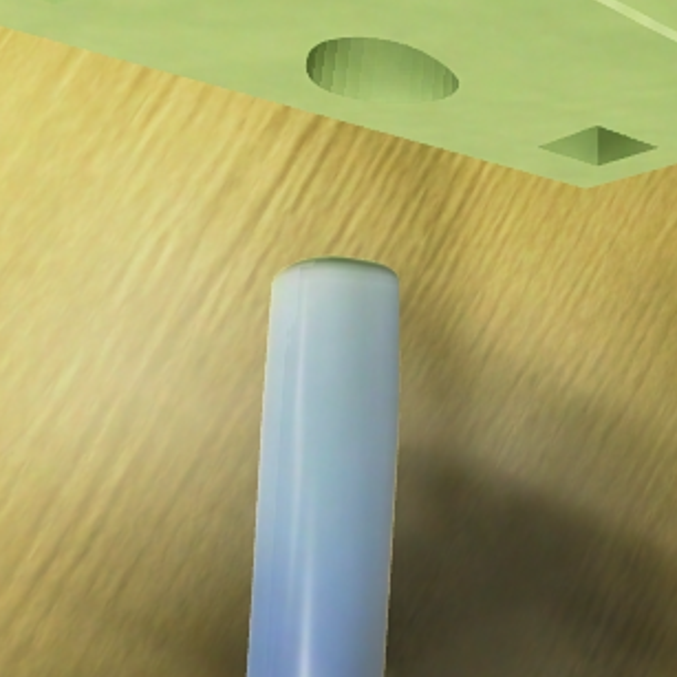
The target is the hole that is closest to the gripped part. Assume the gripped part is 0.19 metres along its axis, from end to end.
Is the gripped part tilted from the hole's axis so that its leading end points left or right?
Left

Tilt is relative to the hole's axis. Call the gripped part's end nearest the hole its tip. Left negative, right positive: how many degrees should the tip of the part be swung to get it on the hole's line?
4.8°

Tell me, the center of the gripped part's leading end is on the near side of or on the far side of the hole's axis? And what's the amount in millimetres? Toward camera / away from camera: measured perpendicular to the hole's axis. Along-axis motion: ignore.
10.2 mm to the far side

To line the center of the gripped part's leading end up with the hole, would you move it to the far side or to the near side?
Near side
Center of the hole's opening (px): (380, 75)
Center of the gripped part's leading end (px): (334, 259)
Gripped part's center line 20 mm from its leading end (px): (329, 440)
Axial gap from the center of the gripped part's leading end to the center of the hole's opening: 19.5 mm
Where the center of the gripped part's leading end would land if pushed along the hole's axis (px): (353, 105)
